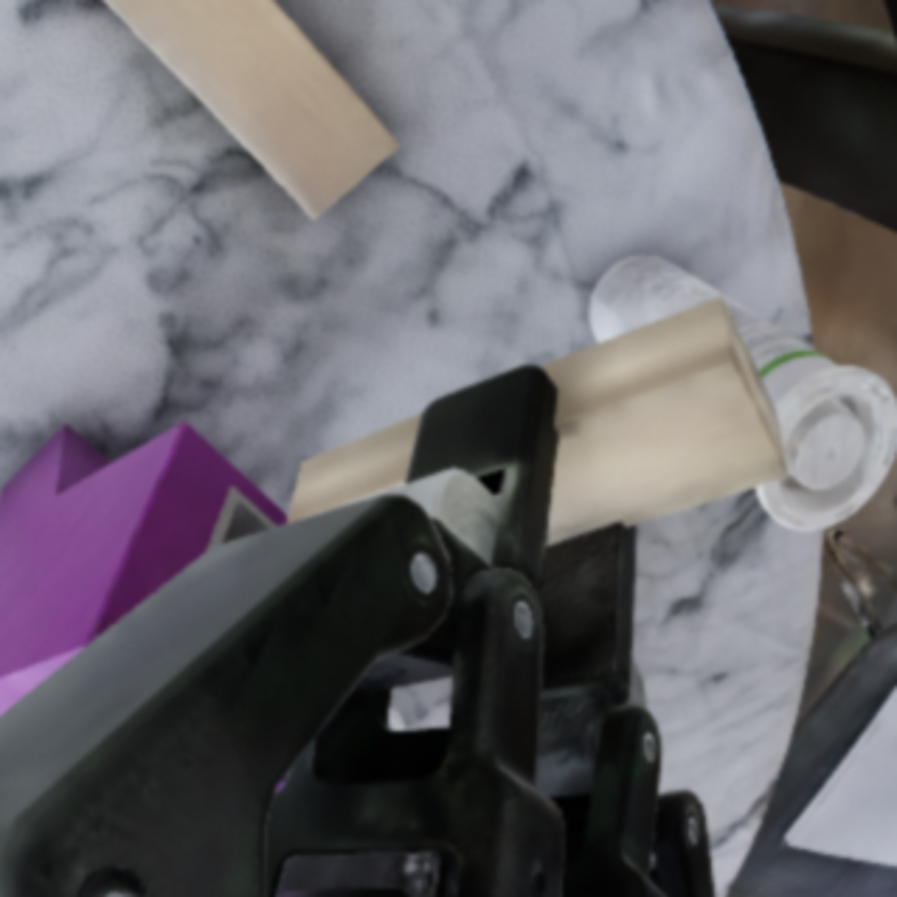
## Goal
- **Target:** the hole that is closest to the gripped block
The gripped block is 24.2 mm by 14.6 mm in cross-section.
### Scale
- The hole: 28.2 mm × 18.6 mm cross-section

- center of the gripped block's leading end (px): (336, 535)
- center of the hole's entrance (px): (277, 585)
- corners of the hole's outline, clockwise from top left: (238, 500), (337, 588), (316, 668), (208, 581)
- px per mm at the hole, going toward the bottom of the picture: 5.5
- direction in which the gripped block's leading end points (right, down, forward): [-0.83, 0.28, 0.49]
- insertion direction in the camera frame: [-0.78, 0.29, 0.55]
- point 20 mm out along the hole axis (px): (361, 554)
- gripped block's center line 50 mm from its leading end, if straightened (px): (591, 436)
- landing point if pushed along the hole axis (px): (273, 559)
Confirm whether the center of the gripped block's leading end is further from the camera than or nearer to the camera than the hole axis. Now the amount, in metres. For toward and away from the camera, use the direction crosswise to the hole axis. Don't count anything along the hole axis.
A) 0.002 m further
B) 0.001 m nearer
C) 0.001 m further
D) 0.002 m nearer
A
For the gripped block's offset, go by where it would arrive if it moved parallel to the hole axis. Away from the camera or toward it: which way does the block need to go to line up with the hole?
toward
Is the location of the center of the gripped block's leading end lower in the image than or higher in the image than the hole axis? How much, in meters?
higher, 0.005 m
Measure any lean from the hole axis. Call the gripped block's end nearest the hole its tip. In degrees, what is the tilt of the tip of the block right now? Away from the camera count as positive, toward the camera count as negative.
-4.0°
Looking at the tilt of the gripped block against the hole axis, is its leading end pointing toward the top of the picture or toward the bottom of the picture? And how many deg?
up, 1.4°
